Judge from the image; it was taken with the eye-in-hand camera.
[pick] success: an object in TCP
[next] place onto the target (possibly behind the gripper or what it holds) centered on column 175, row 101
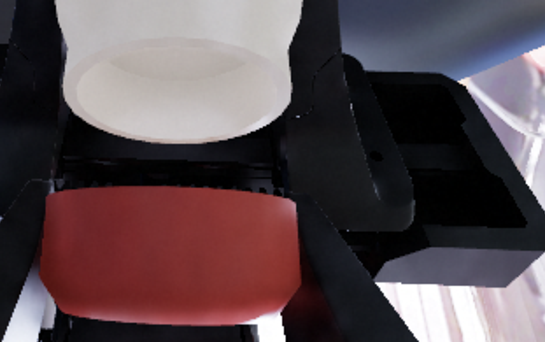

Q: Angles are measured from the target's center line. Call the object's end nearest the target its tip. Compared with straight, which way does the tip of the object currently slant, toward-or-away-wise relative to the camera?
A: Toward the camera
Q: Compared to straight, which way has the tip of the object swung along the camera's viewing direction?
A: Toward the camera
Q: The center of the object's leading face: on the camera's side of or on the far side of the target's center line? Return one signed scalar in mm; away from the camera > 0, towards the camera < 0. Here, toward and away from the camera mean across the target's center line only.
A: 17.5
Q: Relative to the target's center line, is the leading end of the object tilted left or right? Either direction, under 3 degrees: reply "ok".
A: ok
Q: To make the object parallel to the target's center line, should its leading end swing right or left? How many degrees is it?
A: 0 degrees
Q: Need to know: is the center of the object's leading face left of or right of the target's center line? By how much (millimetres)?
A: 0.7 mm left
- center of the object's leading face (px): (168, 204)
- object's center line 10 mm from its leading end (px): (167, 265)
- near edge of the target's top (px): (177, 37)
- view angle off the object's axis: 84 degrees
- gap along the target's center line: 10.9 mm
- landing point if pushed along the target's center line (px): (170, 144)
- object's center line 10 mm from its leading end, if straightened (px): (167, 264)
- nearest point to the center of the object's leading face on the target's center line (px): (174, 170)
